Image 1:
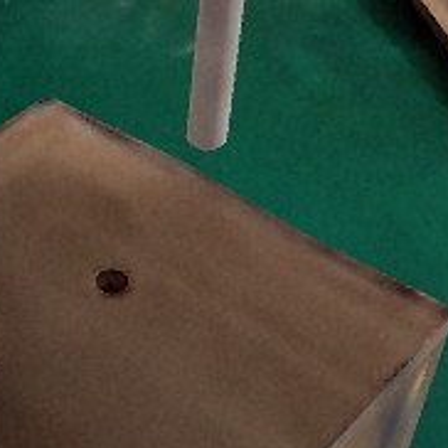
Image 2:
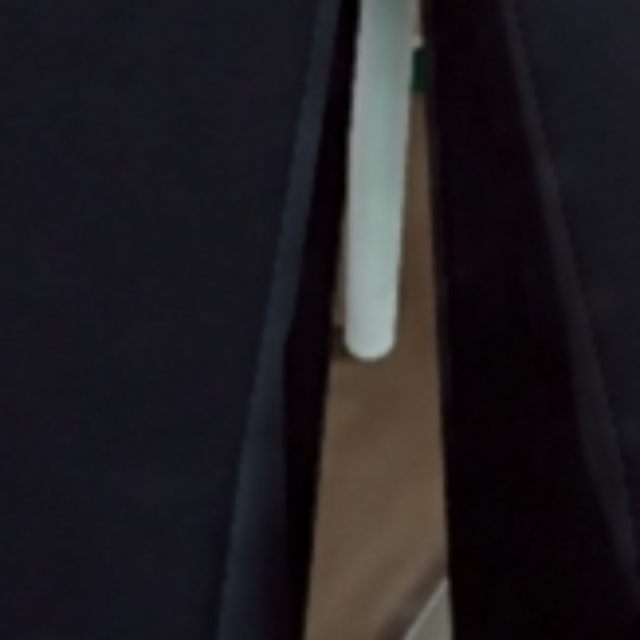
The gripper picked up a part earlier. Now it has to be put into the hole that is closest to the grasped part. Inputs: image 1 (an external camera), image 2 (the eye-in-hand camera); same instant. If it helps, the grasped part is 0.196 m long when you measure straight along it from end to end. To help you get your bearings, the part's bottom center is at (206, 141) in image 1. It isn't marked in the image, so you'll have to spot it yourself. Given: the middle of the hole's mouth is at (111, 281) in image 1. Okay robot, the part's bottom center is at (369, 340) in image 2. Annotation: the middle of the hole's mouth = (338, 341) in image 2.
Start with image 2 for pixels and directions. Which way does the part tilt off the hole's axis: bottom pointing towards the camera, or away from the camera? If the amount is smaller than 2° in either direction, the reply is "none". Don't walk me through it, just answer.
none
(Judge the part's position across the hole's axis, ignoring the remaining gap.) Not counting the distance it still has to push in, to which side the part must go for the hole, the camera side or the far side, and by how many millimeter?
To the far side, 10 mm.
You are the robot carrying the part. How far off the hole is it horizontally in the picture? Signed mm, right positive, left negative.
+3 mm
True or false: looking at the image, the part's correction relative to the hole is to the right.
False
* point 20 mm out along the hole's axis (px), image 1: (118, 163)
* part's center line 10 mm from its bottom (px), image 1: (214, 69)
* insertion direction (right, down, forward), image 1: [0.03, 0.65, 0.76]
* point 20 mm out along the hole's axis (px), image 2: (339, 266)
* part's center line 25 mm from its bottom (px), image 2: (374, 226)
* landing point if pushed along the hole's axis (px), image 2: (365, 419)
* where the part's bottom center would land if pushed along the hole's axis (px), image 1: (188, 274)
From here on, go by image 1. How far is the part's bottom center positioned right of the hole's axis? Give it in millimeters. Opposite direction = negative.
10
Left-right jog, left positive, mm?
10 mm
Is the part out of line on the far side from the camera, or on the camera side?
On the far side from the camera, 2 mm.
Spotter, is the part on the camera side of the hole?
No
